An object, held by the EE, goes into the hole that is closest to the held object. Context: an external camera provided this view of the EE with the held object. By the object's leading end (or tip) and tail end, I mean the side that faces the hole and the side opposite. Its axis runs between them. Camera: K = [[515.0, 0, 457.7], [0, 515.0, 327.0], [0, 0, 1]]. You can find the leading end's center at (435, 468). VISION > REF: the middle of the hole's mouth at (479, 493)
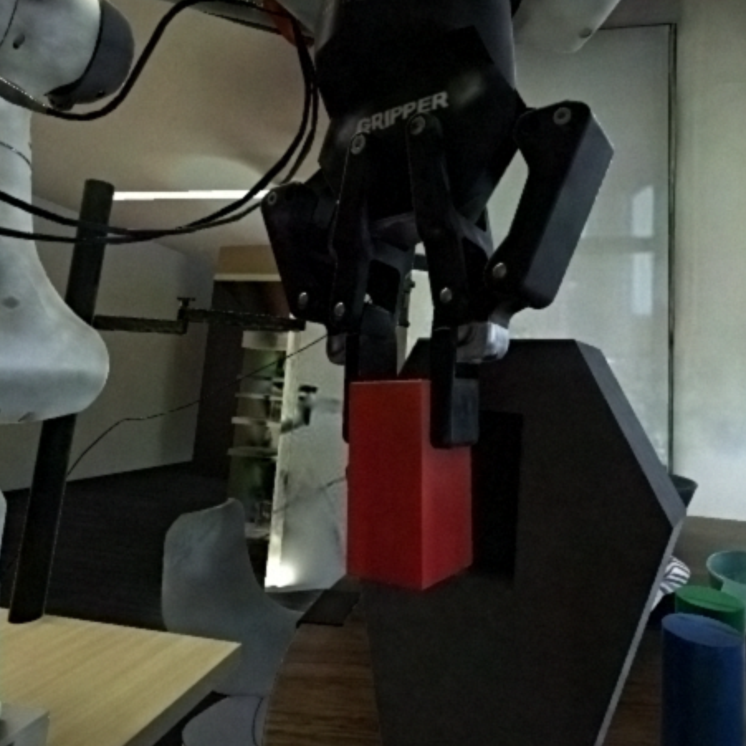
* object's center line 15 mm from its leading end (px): (410, 473)
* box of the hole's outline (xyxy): [437, 407, 522, 591]
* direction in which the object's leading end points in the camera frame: [0.52, 0.12, 0.84]
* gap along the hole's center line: 20 mm
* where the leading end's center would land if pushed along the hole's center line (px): (463, 463)
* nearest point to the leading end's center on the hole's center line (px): (452, 501)
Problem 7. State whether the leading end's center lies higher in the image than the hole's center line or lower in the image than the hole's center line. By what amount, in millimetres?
12 mm higher
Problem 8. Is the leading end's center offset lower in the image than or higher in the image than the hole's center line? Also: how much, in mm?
12 mm higher
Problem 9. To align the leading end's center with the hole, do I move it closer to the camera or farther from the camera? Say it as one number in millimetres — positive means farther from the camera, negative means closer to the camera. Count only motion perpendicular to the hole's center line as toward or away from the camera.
-4
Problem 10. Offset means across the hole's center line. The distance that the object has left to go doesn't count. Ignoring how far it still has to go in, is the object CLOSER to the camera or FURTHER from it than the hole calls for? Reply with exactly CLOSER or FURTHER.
FURTHER
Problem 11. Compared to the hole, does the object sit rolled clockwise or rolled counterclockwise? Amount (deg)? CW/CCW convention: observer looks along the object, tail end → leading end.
5° counterclockwise
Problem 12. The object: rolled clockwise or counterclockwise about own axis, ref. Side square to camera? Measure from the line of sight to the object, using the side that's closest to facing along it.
clockwise
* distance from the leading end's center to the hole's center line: 13 mm
